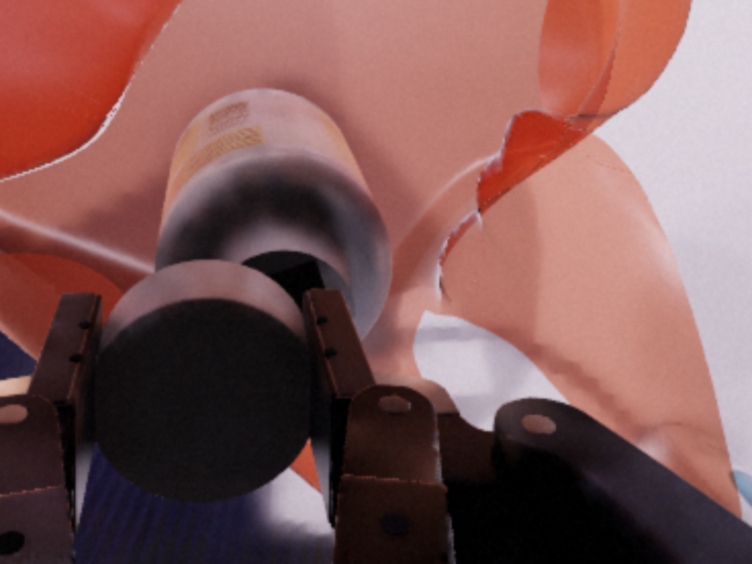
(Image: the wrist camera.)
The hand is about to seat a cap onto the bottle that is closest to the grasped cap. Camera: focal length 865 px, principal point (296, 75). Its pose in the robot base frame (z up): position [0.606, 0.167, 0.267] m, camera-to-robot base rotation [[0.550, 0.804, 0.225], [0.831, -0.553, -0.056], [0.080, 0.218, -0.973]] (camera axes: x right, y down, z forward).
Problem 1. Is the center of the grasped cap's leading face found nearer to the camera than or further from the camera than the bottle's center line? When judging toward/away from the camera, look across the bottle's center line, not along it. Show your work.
Leading end at (205, 358), bottle at (281, 319)
Gap along the axis ≈ 18.0 mm
Pushed straight on, it lands at (207, 311)
Its miss has a component of 13.3 px nearer to the camera
Scale that way ≈ 4.44 px/mm
Offset = 13.3 / 4.44 = 3.0 mm
So: nearer

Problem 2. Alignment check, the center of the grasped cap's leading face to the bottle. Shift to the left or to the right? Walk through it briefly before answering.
Leading end at (205, 358), bottle at (281, 319)
Gap along the axis ≈ 18.0 mm
Pushed straight on, it lands at (207, 311)
Its miss has a component of 73.7 px to the left
Scale that way ≈ 4.87 px/mm
Offset = 73.7 / 4.87 = 15.1 mm
So: right

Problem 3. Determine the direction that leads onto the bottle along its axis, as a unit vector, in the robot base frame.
[0.00, 0.00, -1.00]

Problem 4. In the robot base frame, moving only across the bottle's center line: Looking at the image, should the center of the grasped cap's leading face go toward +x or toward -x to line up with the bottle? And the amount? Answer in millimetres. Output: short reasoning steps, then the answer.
Move to the right ≈ 15.1 mm, along [0.53, 0.85, 0.00]
Move further from the camera ≈ 3.0 mm, along [0.85, -0.53, 0.00]
x: 15.1 × 0.53 + 3.0 × 0.85 = 10.6 mm
So: 10.6 mm +x

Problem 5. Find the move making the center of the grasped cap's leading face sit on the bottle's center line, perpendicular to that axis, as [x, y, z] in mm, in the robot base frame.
[10.5, 11.3, 0.0]

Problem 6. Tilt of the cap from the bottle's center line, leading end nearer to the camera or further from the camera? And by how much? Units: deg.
0°

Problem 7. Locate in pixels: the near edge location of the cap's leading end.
(200, 260)

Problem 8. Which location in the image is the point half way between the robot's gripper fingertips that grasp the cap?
(204, 342)

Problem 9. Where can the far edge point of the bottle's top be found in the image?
(284, 386)

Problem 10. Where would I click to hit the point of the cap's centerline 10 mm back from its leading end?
(205, 389)

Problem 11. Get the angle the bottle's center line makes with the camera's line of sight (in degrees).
29

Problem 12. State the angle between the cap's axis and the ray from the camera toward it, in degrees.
31

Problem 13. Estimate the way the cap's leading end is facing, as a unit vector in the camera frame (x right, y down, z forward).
[-0.09, -0.22, 0.97]

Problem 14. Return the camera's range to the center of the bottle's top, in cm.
18.6 cm

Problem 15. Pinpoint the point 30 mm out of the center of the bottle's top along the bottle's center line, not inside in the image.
(292, 404)

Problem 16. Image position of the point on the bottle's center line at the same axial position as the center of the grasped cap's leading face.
(287, 367)
